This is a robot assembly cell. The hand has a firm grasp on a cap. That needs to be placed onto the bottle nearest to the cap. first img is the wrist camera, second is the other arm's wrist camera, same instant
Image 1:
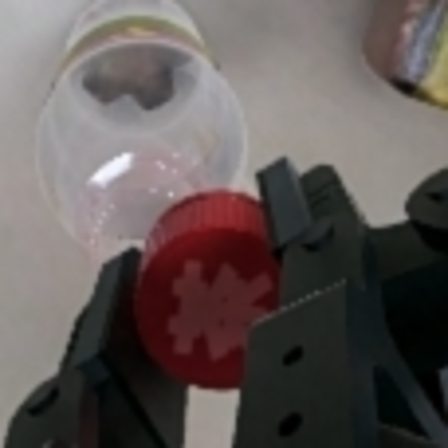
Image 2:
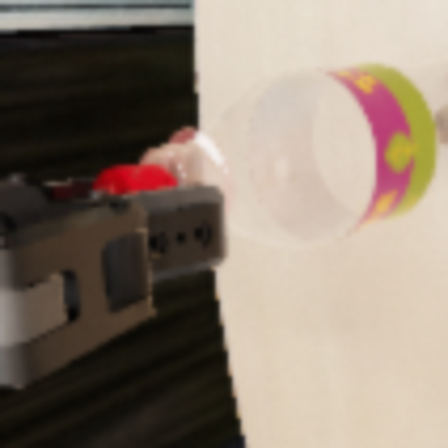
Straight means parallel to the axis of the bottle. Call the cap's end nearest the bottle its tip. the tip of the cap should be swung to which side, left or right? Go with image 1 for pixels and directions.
left
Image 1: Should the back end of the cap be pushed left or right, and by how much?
Right, 7°
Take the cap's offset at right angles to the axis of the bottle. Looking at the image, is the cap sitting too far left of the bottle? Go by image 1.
No
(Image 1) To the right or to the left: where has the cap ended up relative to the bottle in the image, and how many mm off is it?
To the right, 12.5 mm
